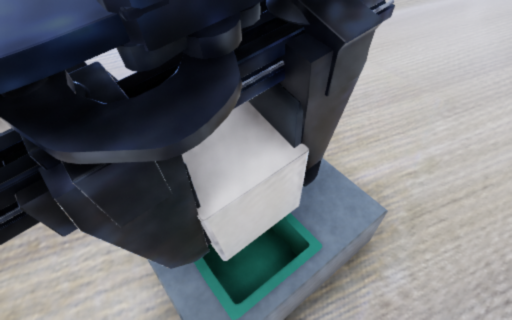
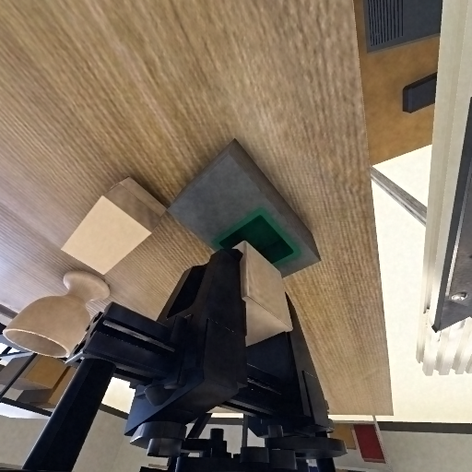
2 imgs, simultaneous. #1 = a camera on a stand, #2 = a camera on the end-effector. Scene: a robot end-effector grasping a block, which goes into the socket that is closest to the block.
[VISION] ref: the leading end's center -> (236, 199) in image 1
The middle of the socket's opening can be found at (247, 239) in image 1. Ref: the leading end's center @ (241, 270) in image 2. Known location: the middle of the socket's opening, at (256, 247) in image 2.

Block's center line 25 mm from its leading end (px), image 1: (228, 154)
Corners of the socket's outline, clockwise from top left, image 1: (186, 234), (256, 188), (310, 245), (236, 306)
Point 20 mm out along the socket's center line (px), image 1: (244, 210)
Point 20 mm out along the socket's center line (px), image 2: (255, 274)
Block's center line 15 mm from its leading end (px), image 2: (242, 294)
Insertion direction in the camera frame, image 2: [0.10, -0.61, 0.79]
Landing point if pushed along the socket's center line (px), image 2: (243, 251)
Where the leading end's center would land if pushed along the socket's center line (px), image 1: (239, 221)
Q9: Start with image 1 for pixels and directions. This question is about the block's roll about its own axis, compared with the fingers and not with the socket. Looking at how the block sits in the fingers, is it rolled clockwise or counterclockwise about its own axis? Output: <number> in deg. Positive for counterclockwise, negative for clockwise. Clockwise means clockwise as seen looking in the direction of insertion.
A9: -1
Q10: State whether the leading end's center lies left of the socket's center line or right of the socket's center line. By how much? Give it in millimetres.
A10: Left, 2 mm
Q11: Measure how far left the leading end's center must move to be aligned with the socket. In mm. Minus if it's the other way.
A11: -2
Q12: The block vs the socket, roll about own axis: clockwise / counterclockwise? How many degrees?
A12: 0°
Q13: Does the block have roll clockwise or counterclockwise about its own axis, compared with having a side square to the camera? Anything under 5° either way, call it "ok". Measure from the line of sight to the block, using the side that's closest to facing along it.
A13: Counterclockwise
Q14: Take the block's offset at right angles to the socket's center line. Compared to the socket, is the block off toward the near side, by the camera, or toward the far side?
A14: Toward the far side, 7 mm.
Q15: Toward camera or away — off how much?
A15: 7 mm away from the camera.
